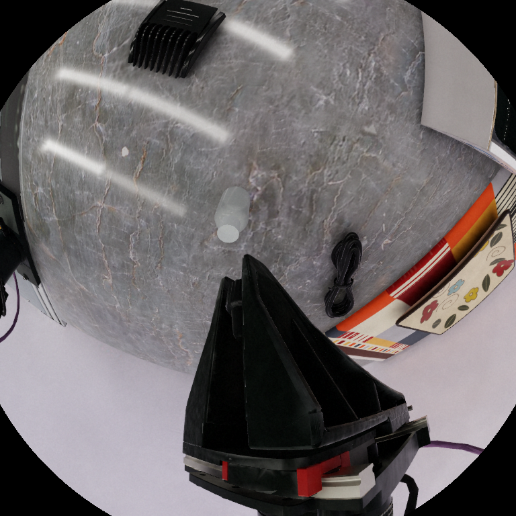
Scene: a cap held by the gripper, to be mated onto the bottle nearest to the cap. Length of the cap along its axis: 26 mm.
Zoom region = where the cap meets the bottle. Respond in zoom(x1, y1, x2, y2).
zoom(140, 190, 350, 400)
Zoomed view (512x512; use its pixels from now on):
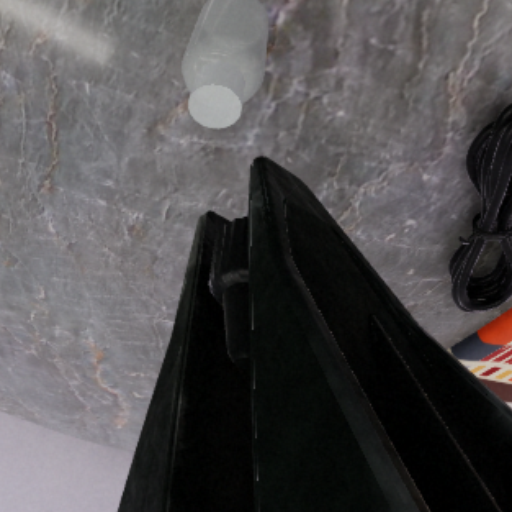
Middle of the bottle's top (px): x=214, y=107
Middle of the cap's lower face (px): x=254, y=242
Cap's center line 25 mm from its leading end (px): x=247, y=360
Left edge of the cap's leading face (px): x=215, y=237
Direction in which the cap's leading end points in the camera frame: [0.00, -0.66, 0.75]
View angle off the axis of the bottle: 36°
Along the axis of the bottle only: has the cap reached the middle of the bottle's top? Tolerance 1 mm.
No
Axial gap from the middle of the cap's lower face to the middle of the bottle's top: 27 mm
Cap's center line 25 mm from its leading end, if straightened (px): x=247, y=361
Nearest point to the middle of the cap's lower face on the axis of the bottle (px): x=196, y=196
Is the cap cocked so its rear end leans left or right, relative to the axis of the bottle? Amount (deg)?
0°
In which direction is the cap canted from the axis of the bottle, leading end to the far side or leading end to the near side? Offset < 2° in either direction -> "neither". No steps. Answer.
neither
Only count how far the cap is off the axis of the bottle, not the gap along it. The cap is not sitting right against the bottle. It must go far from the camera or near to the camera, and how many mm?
Near to the camera, by 11 mm.
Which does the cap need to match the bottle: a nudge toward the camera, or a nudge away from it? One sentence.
It needs a nudge toward the camera.
